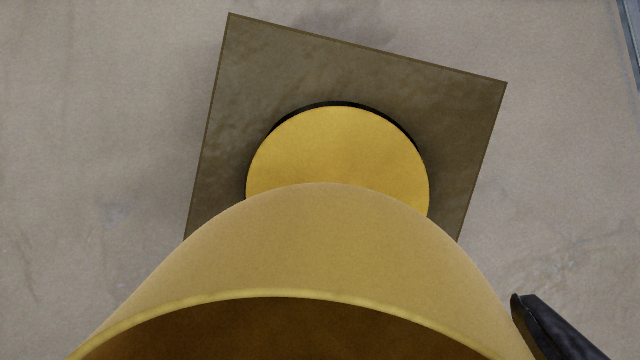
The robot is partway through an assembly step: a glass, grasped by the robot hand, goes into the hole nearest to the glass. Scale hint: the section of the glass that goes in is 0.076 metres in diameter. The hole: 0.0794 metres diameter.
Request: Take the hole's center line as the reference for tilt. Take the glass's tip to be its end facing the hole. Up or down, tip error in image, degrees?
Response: Up 3°
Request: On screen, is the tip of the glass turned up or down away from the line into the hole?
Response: up
